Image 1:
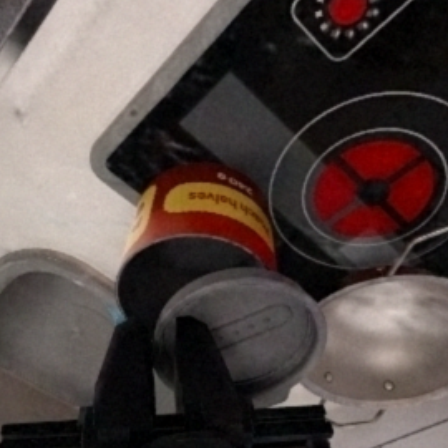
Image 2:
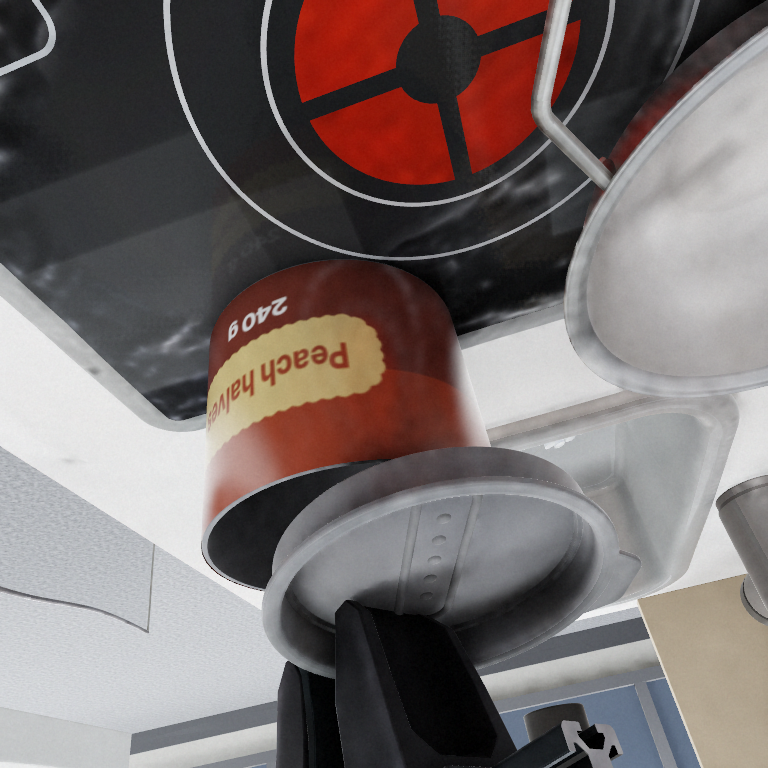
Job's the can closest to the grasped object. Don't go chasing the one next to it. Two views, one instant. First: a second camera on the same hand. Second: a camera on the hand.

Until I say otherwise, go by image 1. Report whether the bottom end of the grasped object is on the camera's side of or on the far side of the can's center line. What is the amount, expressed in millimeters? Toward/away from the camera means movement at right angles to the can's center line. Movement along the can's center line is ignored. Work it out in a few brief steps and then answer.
Image 1: leading end at (234, 330), can at (195, 299)
Image 2: leading end at (432, 553), can at (359, 539)
Let g be the gap along the axis, d the offset away from image 1's camera, and s the offset to the right in image 1
s ≈ 15.6 mm
In image 1 it looks 10.5 mm out along the axis: 0.71 g + 0.71 d - 0.04 s = 10.5
In image 2 it looks 13.8 mm across the axis (right is positive): 0.84 d + 0.54 s = 13.8
Solving: g = 9.3 mm, d = 6.4 mm
Answer: Far side, 6.4 mm
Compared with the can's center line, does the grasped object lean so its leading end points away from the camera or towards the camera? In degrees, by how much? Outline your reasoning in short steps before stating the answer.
Leading end at (234, 330)
10 mm back along its center line: (239, 349)
If it were straight, that would be at (234, 350)
The difference has a component of 1.4 px towards the camera
At about 1.75 px/mm, that's 1.4 / 1.75 = 0.8 mm
Its rear end leans asin(0.8 / 10) = 5° that way, so its leading end points away from the camera
Answer: Away, 5 deg
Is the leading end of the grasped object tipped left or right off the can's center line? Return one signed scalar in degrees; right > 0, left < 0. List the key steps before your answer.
Leading end at (234, 330)
10 mm back along its center line: (239, 349)
If it were straight, that would be at (234, 350)
The difference has a component of 4.6 px right
At about 2.72 px/mm, that's 4.6 / 2.72 = 1.7 mm
Its rear end leans asin(1.7 / 10) = 10° that way, so its leading end points left
Answer: -10
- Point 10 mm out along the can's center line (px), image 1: (194, 317)
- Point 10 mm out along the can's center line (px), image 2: (365, 584)
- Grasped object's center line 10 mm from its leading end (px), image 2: (444, 599)
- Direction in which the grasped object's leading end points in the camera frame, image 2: [-0.16, -0.65, 0.74]
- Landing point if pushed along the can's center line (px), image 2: (423, 509)
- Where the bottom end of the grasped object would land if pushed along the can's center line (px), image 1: (234, 312)
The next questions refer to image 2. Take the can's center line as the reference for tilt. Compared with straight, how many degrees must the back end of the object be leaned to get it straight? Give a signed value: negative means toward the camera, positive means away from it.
+11°
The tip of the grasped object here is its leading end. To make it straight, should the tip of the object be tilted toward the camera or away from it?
The tip should be tilted 11° toward the camera.
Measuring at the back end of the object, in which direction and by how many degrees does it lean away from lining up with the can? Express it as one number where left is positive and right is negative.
-2°
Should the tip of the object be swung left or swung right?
It should be swung right.
